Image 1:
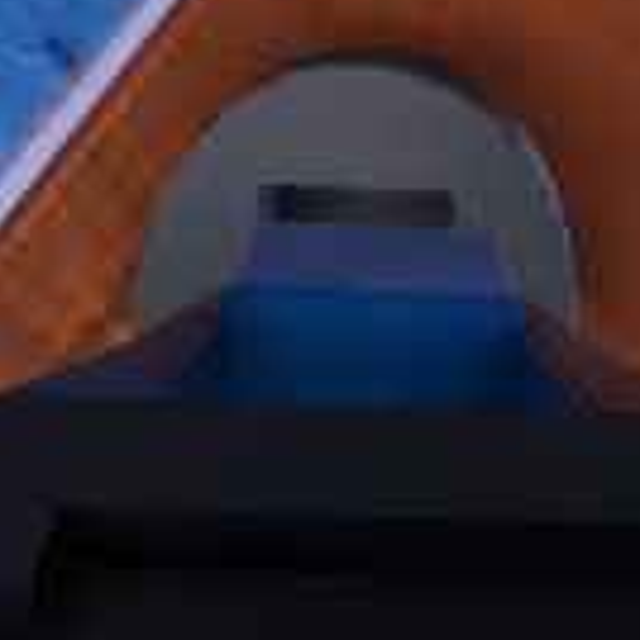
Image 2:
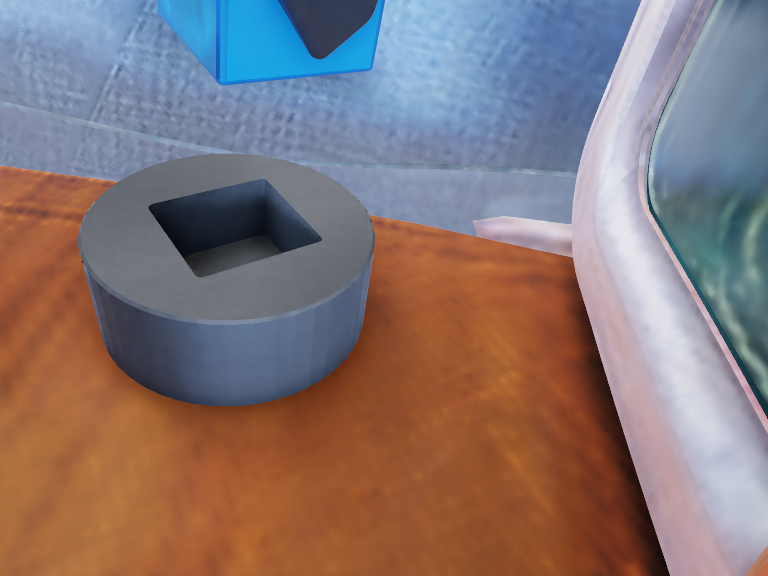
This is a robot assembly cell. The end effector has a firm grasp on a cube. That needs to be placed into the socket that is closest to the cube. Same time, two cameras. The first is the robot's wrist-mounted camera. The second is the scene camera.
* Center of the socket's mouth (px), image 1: (352, 300)
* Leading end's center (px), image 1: (370, 366)
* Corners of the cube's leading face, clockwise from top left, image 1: (255, 218), (497, 231), (492, 523), (236, 508)
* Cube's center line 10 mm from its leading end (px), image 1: (369, 396)
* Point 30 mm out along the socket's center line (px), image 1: (328, 370)
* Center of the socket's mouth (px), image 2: (234, 222)
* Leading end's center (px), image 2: (265, 42)
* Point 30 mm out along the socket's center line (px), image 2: (229, 97)
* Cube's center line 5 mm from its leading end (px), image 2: (266, 14)
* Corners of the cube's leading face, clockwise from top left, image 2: (155, 13), (300, 8), (374, 72), (218, 88)
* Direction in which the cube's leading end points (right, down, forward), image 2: [-0.19, 0.71, 0.68]
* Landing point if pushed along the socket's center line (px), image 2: (265, 232)
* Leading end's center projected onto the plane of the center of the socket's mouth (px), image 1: (395, 267)
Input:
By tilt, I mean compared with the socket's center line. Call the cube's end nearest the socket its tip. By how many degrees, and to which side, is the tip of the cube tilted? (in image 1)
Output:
4° to the left
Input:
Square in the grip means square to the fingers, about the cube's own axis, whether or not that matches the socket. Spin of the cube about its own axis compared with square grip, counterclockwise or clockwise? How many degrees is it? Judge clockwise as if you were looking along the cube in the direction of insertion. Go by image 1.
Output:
Clockwise, 1 deg
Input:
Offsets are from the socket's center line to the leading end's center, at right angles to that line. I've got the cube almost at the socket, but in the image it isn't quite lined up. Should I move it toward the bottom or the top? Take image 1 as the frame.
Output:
bottom
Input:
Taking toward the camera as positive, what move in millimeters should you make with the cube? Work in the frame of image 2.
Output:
-3.8 mm
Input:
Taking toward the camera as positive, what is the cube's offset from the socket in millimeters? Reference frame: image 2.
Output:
3.8 mm
